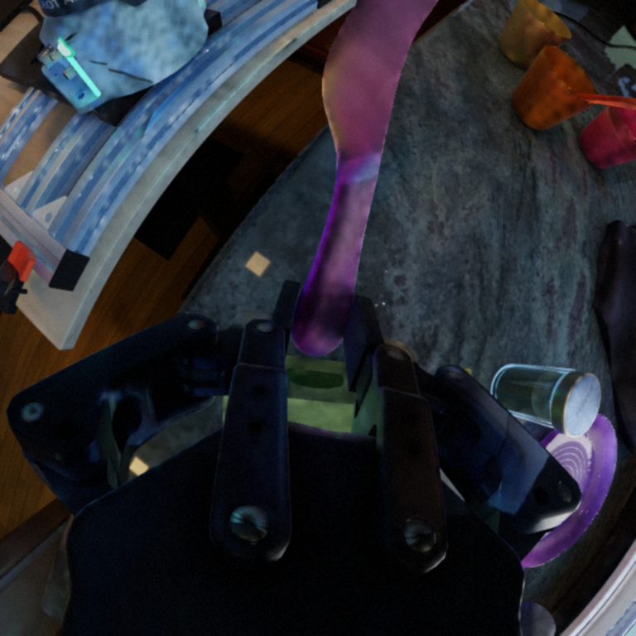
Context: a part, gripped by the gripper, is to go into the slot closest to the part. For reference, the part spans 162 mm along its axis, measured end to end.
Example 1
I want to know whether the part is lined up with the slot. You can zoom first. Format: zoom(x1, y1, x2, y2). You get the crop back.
zoom(150, 130, 430, 410)
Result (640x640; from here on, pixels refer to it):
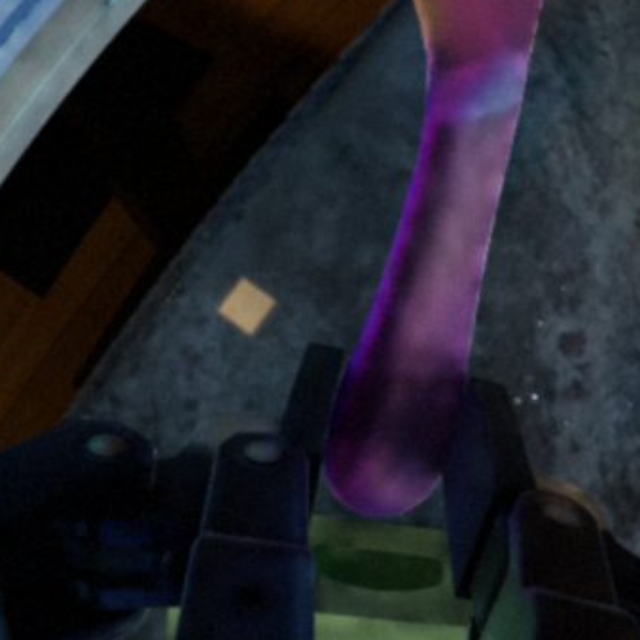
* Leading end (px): [375, 505]
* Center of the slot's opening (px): [379, 570]
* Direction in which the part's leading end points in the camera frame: [-0.18, 0.77, 0.62]
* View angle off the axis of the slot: 51 deg
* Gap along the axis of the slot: 17 mm
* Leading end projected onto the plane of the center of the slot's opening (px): [359, 569]
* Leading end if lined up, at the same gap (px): [396, 506]

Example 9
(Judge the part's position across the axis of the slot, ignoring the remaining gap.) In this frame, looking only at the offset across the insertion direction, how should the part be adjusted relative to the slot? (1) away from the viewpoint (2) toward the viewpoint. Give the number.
1

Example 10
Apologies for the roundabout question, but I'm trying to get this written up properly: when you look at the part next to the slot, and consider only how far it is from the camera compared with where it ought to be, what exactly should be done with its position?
Move it farther from the camera

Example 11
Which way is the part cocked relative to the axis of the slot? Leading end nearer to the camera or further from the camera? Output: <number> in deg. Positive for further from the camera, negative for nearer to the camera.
10
